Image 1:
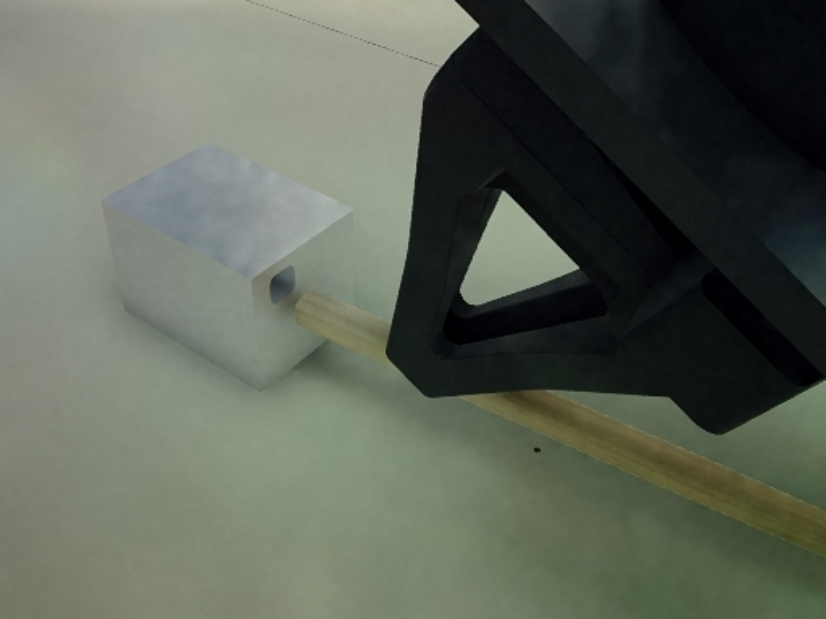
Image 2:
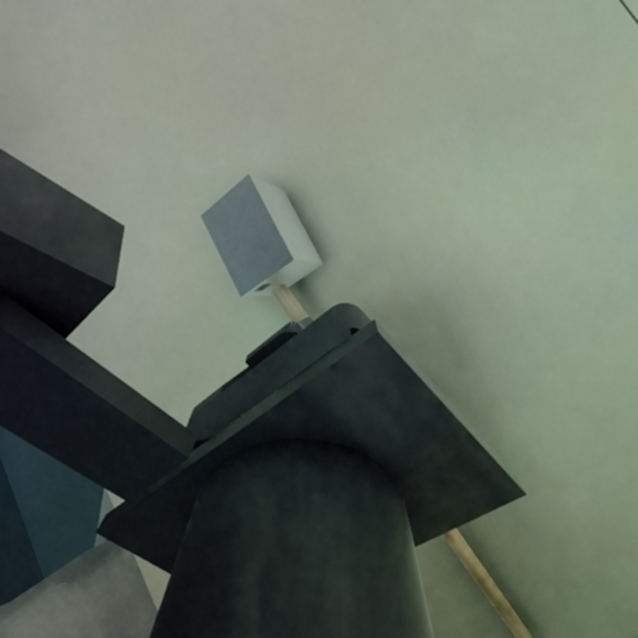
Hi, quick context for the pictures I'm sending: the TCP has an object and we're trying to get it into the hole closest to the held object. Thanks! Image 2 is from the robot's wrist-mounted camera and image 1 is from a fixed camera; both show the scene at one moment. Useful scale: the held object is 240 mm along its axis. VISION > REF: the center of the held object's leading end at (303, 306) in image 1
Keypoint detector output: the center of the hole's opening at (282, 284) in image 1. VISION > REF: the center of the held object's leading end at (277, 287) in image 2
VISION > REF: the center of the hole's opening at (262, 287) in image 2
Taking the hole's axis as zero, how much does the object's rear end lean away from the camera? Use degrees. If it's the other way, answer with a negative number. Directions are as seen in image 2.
-1
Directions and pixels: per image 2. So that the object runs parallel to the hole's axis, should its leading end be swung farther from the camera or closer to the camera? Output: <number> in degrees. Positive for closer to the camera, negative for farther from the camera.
1
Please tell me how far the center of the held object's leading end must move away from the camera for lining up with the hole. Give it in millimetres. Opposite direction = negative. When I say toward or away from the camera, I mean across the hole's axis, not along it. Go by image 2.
-5
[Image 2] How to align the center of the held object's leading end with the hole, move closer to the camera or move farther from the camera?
Closer
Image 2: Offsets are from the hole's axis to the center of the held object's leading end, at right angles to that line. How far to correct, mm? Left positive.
7 mm
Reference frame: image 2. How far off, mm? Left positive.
-7 mm
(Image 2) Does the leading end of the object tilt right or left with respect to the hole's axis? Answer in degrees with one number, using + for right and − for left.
-8
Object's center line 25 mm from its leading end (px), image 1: (396, 347)
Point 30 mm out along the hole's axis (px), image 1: (387, 340)
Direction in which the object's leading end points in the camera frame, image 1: [-0.87, -0.37, 0.32]
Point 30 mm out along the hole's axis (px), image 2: (288, 339)
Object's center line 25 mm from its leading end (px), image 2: (304, 326)
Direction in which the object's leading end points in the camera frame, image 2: [-0.57, -0.81, 0.15]
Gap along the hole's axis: 2 mm
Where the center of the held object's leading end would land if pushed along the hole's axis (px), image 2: (275, 283)
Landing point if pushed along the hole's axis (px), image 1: (295, 302)
